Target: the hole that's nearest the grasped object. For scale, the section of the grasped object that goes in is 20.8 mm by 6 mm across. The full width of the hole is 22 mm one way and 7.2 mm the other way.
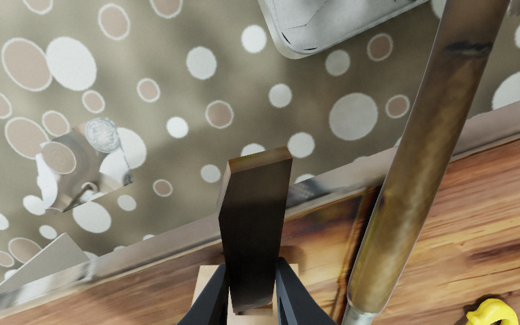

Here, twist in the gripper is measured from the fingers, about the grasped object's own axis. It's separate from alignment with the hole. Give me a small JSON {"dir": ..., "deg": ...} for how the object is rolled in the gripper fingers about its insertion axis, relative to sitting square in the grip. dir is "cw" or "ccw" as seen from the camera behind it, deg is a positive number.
{"dir": "ccw", "deg": 12}
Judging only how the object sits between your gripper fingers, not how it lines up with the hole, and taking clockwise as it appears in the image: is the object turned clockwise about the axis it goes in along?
No
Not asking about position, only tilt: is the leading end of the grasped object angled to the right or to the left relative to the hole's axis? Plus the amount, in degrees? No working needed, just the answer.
5 degrees left
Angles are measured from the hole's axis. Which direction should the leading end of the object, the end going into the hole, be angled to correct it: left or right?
right
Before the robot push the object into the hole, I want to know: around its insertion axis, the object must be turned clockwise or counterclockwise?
Clockwise
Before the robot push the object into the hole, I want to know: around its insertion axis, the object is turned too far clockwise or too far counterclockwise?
Too far counterclockwise
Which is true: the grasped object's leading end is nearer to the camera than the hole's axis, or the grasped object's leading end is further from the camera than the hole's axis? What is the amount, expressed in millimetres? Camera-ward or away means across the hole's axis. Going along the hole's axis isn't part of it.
3.1 mm nearer
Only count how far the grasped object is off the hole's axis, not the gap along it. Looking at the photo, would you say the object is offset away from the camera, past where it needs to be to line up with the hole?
No
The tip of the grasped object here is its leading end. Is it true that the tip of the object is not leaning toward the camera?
Yes
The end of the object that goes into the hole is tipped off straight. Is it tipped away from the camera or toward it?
away
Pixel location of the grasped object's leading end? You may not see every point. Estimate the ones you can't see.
[251, 302]
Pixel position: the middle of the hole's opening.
[254, 308]
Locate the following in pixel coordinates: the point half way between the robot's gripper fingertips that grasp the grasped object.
[252, 270]
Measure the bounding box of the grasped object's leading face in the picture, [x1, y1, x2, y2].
[231, 292, 271, 313]
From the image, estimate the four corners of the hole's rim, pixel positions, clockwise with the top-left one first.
[236, 301], [272, 301], [272, 315], [235, 315]
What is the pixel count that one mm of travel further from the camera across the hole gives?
1.8
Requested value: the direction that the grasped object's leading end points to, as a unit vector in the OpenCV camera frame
[-0.02, 0.78, 0.63]
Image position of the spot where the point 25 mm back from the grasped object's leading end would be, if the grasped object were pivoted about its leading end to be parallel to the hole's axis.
[246, 281]
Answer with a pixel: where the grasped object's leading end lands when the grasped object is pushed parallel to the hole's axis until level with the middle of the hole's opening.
[254, 314]
